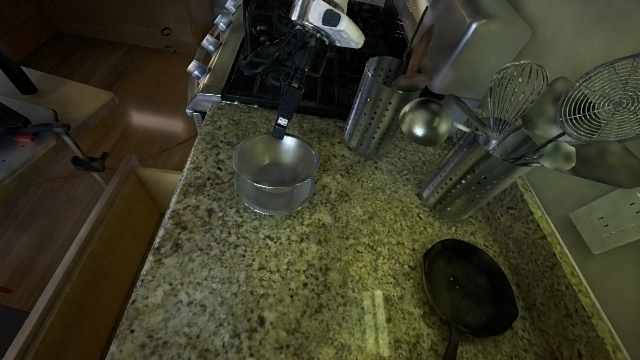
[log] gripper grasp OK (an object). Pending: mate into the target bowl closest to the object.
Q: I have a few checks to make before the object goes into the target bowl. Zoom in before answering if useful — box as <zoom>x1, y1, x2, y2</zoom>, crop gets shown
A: <zoom>220, 100, 370, 250</zoom>
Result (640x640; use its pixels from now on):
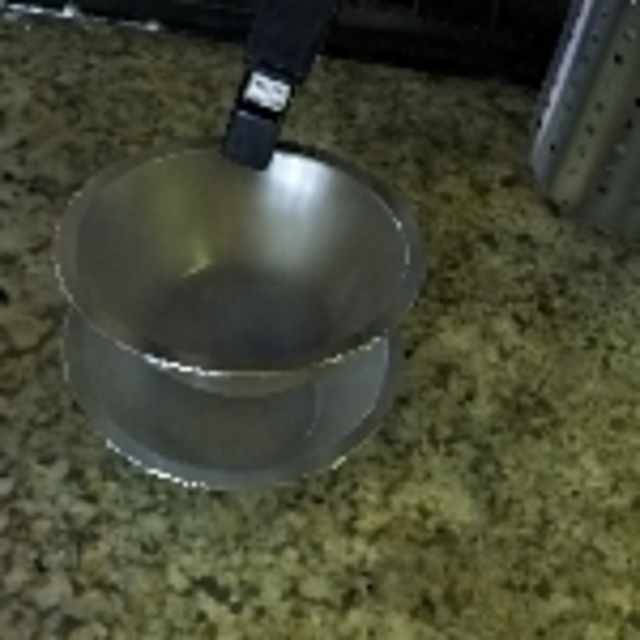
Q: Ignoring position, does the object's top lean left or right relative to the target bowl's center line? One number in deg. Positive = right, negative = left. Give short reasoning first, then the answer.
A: Lower end at (243, 330)
30 mm back along its center line: (244, 276)
If it were straight, that would be at (246, 285)
The difference has a component of 3.3 px left
At about 2.57 px/mm, that's 3.3 / 2.57 = 1.3 mm
Its top leans asin(1.3 / 30) = 2° that way, so its lower end points right
=> -2
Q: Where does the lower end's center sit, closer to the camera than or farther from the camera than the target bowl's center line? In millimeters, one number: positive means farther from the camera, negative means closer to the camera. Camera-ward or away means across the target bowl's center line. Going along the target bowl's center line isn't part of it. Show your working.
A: Lower end at (243, 330), target bowl at (238, 340)
Gap along the axis ≈ 6.1 mm
Pushed straight in, it lands at (242, 339)
Its miss has a component of 1.0 px farther from the camera
Scale that way ≈ 1.93 px/mm
Offset = 1.0 / 1.93 = 0.5 mm
=> +0.5
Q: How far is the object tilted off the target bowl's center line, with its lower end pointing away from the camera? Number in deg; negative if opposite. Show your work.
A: Lower end at (243, 330)
30 mm back along its center line: (244, 276)
If it were straight, that would be at (246, 285)
The difference has a component of 9.1 px farther from the camera
At about 1.97 px/mm, that's 9.1 / 1.97 = 4.6 mm
Its top leans asin(4.6 / 30) = 9° that way, so its lower end points closer to the camera
=> -9
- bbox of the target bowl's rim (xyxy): [81, 226, 387, 472]
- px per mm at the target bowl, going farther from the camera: 1.9
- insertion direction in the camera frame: [-0.18, 0.59, 0.79]
